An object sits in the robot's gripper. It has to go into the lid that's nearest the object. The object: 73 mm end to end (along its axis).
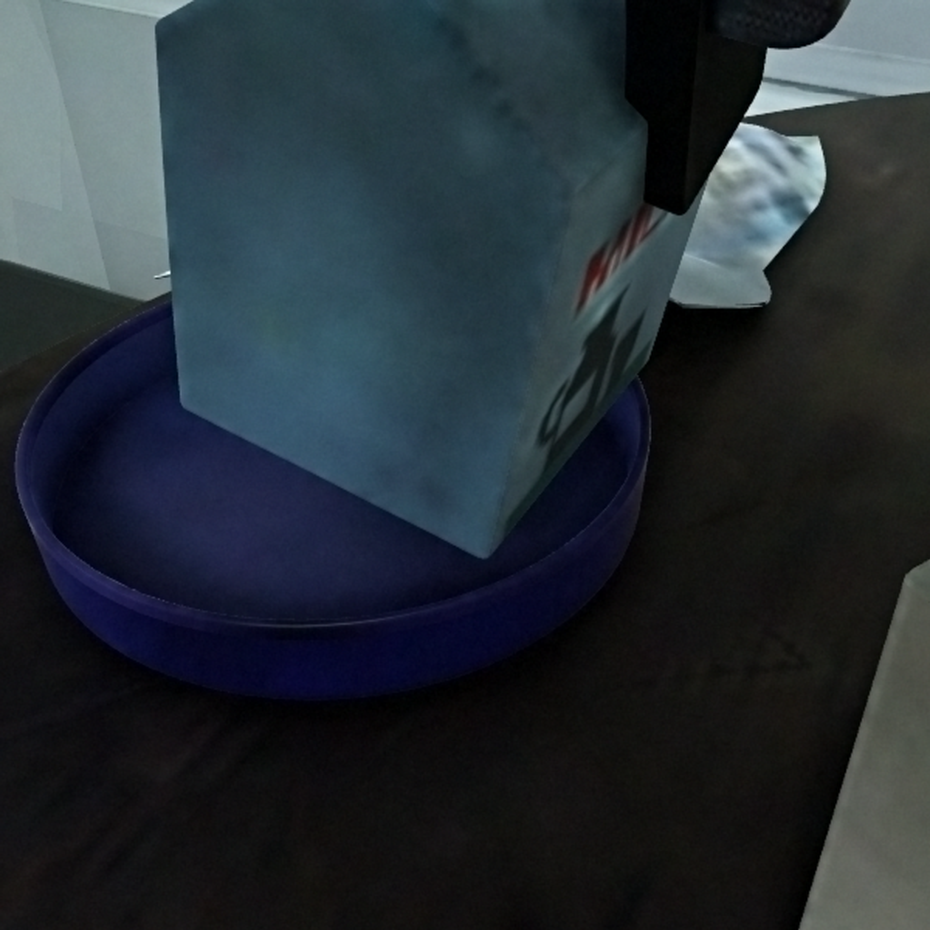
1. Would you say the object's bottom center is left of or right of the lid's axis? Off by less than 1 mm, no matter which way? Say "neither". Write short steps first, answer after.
Bottom at [427, 384], lid at [339, 406]
Gap along the axis ≈ 7.0 mm
Pushed straight in, it lands at [429, 423]
Its miss has a component of 88.3 px right
Scale that way ≈ 6.69 px/mm
Offset = 88.3 / 6.69 = 13.2 mm
Final answer: right
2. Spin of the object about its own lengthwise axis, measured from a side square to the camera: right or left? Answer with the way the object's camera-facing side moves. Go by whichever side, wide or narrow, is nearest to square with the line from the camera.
left
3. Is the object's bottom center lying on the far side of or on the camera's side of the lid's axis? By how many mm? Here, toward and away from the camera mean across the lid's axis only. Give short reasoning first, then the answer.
Bottom at [427, 384], lid at [339, 406]
Gap along the axis ≈ 7.0 mm
Pushed straight in, it lands at [429, 423]
Its miss has a component of 23.4 px towards the camera
Scale that way ≈ 3.78 px/mm
Offset = 23.4 / 3.78 = 6.2 mm
Final answer: camera's side, 6.2 mm
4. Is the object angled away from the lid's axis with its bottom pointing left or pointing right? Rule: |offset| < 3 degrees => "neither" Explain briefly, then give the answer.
Bottom at [427, 384]
50 mm back along its center line: [463, 50]
If it were straight, that would be at [411, 26]
The difference has a component of 47.0 px right
At about 8.63 px/mm, that's 47.0 / 8.63 = 5.4 mm
Its top leans asin(5.4 / 50) = 6° that way, so its bottom points left
Final answer: left
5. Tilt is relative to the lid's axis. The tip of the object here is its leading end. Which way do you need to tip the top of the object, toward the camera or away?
away
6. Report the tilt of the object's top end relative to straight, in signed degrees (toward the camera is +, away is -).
+8°
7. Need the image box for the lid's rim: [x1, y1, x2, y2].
[25, 266, 640, 618]
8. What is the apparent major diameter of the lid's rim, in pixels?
615 px
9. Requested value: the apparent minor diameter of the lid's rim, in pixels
348 px
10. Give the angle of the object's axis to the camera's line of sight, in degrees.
50 degrees
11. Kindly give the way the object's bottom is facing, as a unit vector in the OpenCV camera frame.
[-0.12, 0.69, 0.71]
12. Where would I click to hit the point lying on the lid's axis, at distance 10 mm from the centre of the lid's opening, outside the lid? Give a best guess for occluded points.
[333, 349]
